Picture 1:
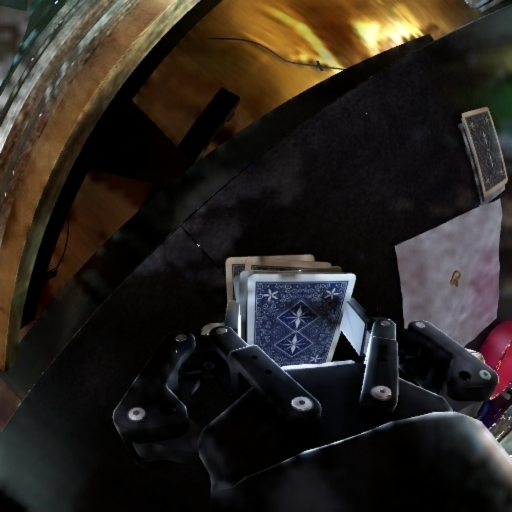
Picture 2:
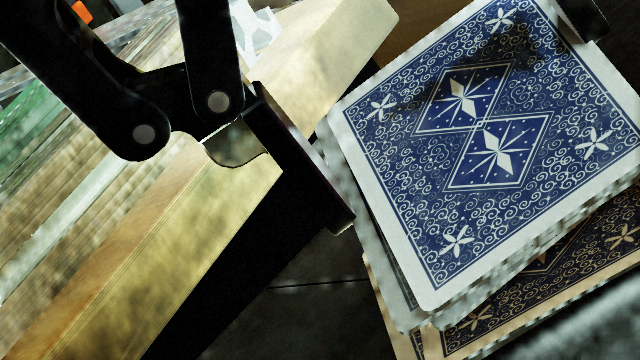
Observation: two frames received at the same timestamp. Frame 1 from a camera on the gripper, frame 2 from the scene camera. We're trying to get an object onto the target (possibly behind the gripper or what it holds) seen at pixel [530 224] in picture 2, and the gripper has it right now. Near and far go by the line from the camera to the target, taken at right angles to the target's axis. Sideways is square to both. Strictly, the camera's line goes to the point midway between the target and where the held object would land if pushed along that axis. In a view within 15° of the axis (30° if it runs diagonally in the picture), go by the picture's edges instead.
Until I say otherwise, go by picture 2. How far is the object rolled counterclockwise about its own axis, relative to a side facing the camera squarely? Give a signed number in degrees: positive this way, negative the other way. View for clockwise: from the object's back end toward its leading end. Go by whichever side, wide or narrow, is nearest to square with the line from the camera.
-2
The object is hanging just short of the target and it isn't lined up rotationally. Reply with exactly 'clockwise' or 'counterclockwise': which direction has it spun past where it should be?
counterclockwise
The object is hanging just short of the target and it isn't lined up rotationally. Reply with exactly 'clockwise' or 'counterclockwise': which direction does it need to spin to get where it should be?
clockwise
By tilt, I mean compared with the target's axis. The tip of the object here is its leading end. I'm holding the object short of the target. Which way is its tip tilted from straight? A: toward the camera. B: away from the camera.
B
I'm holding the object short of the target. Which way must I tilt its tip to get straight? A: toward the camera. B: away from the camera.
A
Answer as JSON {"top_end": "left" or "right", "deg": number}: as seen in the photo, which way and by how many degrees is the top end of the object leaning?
{"top_end": "left", "deg": 5}
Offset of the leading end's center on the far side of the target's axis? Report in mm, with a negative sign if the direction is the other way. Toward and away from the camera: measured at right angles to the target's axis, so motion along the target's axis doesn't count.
4.3
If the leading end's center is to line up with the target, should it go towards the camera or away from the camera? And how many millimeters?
4.3 mm towards
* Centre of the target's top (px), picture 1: (283, 318)
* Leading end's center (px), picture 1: (288, 326)
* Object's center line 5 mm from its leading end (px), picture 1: (289, 331)
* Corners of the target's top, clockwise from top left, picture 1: (245, 257), (332, 262), (313, 365), (237, 366)
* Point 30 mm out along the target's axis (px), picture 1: (293, 337)
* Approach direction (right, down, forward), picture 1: [-0.12, -0.21, 0.97]
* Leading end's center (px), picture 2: (475, 148)
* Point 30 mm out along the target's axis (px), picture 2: (466, 121)
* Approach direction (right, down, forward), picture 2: [0.53, 0.79, 0.30]
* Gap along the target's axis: 21.7 mm
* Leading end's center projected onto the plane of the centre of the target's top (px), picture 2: (521, 222)
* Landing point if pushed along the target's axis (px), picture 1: (281, 313)
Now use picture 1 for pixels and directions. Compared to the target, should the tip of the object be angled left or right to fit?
Left.
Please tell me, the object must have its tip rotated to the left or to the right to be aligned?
To the left.
